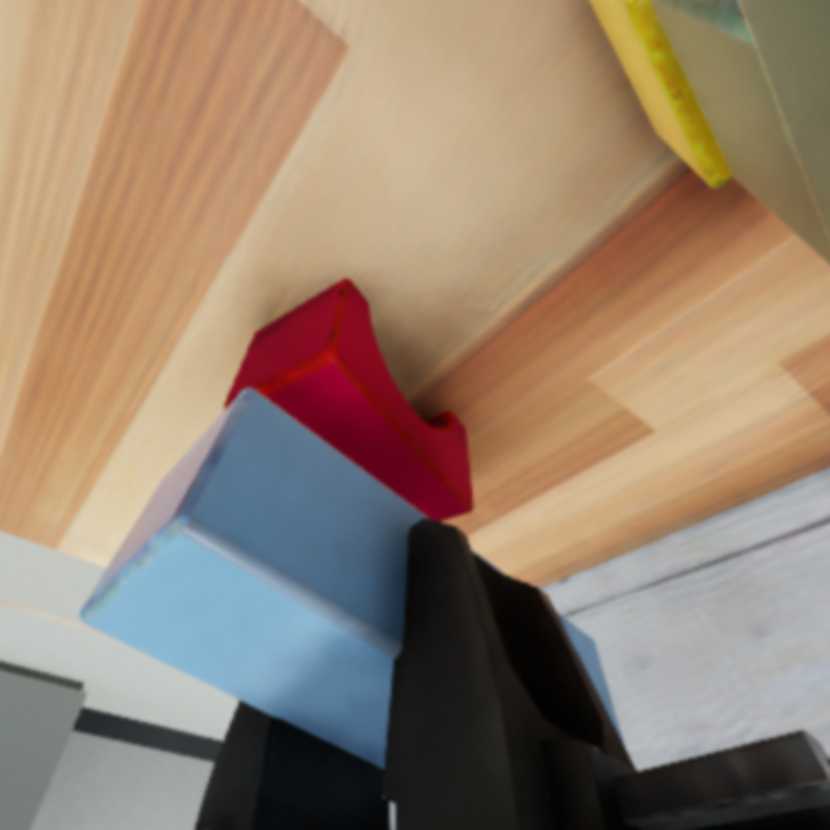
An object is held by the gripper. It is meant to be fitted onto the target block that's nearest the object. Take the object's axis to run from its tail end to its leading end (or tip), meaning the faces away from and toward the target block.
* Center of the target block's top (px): (357, 466)
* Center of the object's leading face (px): (394, 564)
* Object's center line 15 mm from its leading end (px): (390, 634)
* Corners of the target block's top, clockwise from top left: (217, 412), (332, 351), (477, 513), (374, 544)
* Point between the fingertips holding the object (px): (396, 595)
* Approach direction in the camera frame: [0.08, -0.71, 0.70]
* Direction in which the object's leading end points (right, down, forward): [0.10, -0.58, 0.81]
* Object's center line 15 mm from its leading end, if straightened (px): (391, 642)
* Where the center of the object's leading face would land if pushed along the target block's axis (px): (398, 467)
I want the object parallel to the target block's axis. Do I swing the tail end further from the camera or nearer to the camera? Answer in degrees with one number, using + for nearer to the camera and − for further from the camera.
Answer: -10.0
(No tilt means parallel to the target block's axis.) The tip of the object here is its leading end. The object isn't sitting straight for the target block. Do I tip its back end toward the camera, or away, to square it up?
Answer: Away
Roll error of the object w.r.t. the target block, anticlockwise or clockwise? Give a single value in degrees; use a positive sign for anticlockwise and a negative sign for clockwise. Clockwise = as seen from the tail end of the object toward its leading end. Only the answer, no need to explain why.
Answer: 14.4
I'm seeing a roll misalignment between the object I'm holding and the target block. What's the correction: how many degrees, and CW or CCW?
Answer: 14.4° CW
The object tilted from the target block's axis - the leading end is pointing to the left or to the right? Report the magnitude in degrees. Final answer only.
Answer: 1.4° right
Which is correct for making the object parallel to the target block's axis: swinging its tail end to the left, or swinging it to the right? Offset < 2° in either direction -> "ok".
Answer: ok
